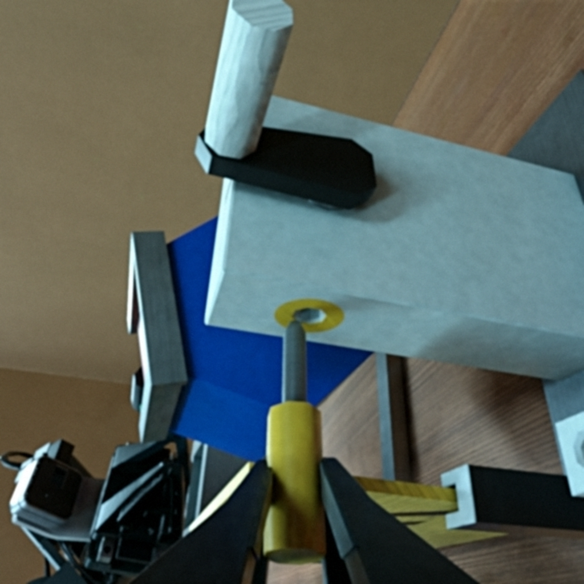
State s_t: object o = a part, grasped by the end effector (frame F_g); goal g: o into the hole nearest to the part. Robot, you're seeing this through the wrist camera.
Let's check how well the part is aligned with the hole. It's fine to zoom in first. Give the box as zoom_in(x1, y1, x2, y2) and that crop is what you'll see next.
zoom_in(250, 280, 370, 400)
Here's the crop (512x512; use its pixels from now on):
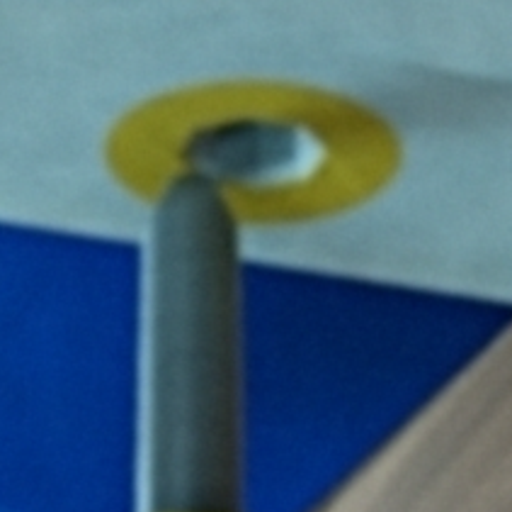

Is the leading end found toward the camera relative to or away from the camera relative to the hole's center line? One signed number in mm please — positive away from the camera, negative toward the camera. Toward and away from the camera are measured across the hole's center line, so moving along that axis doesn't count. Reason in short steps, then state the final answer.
Leading end at [192, 184], hole at [252, 156]
Gap along the axis ≈ 3.8 mm
Pushed straight in, it lands at [193, 145]
Its miss has a component of 10.0 px toward the camera
Scale that way ≈ 5.72 px/mm
Offset = 10.0 / 5.72 = 1.7 mm
Answer: -1.7

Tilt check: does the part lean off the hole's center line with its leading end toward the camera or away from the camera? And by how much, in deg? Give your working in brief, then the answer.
If it were straight, the part would be seen about 61° from end-on
It's seen about 52° from end-on
Its back end leans 61 - 52 = 9° toward the camera, so its leading end points away from the camera
Answer: Away, 9 degrees

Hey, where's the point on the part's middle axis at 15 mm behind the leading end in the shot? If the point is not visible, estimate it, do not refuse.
[191, 332]

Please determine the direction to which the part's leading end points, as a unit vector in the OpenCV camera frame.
[0.01, -0.75, 0.66]
